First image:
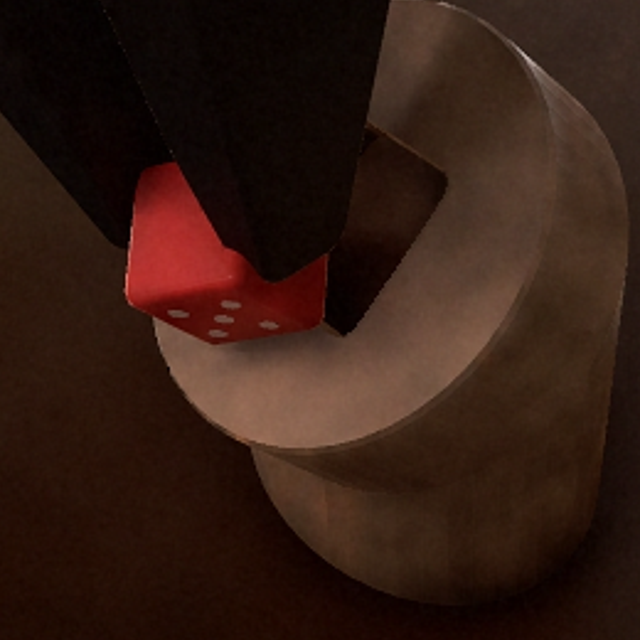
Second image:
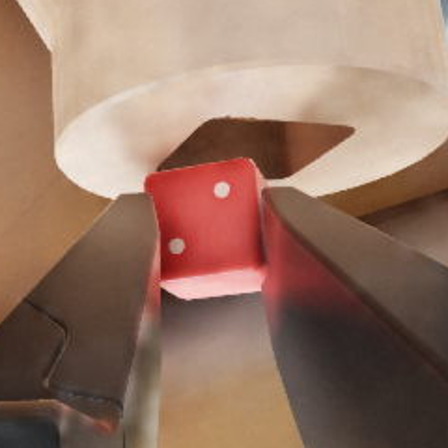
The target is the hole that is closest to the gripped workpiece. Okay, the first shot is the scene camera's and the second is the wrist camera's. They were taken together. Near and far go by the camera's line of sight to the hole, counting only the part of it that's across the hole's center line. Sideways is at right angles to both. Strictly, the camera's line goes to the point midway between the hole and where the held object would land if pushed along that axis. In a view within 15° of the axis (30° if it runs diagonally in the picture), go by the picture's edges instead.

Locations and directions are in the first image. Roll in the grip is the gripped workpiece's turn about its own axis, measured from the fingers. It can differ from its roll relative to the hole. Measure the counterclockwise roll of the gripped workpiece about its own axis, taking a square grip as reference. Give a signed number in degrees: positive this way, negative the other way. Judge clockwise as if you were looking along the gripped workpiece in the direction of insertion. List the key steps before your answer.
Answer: Across its leading end, its midline runs from (268, 342) to (279, 206)
Square in the fingers, that would run from (249, 341) to (298, 206)
So it's rolled about 19° counterclockwise
So: 19
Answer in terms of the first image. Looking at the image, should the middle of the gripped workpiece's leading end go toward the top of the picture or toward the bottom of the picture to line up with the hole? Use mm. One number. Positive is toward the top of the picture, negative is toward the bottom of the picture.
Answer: 7.8
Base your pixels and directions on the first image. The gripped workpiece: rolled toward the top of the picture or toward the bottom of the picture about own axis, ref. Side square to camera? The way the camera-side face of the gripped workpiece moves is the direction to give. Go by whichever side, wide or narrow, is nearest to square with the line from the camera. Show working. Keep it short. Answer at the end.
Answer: Across its leading end, its midline runs from (268, 342) to (279, 206)
Square to the camera, that would run from (238, 336) to (309, 210)
So it's rolled about 32° toward the top of the picture
So: Up
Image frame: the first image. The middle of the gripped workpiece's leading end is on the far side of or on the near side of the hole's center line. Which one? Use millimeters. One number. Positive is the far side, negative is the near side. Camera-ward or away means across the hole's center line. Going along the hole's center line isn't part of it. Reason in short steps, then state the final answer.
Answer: The first image: leading end at (274, 273), hole at (337, 217)
The second image: leading end at (208, 178), hole at (251, 151)
Let g be the gap along the axis, d the offset away from the first image's camera, and s the offset downward in the first image
s ≈ 7.8 mm
In the first image it looks 2.3 mm out along the axis: 0.66 g + 0.75 d - 0.02 s = 2.3
In the second image it looks 2.7 mm out along the axis: 0.94 g - 0.14 d + 0.31 s = 2.7
Solving: g = 0.7 mm, d = 2.7 mm
So: 2.7
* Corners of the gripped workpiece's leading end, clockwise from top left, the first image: (222, 217), (338, 194), (328, 332), (210, 351)
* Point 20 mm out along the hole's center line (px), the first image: (211, 136)
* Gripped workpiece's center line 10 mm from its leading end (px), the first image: (211, 237)
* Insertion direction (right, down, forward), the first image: [0.52, 0.29, 0.80]
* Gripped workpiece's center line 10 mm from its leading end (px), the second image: (215, 254)
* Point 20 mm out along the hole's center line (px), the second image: (269, 317)
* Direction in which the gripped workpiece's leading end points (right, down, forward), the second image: [-0.05, -0.95, 0.31]
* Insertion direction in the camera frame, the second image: [-0.05, -0.95, 0.32]
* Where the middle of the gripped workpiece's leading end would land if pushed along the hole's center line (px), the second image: (208, 172)
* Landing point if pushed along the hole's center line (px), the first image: (278, 275)
